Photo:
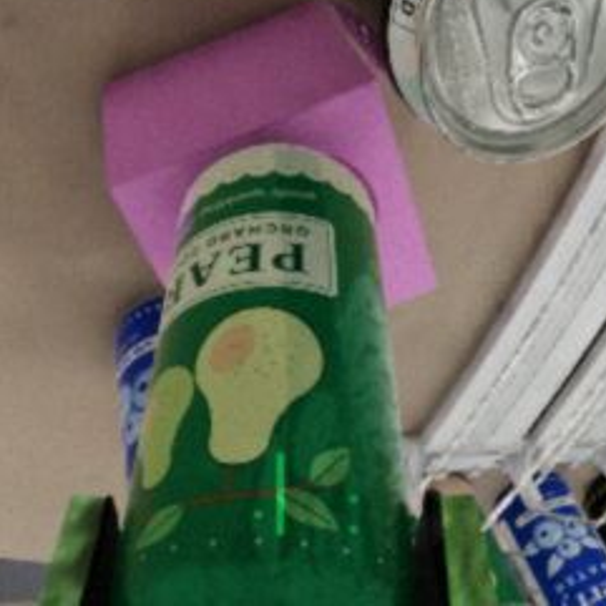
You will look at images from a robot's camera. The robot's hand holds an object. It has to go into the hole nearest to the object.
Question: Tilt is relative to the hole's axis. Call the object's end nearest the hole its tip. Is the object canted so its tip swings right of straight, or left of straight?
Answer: Right
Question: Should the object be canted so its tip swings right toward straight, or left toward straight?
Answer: Left
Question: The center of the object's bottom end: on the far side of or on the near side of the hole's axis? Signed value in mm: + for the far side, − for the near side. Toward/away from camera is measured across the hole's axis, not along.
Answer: -17.9
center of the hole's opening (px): (291, 230)
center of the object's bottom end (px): (277, 212)
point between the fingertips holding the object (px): (267, 523)
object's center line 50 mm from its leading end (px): (274, 346)
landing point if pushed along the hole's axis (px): (268, 188)
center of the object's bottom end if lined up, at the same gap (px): (301, 255)
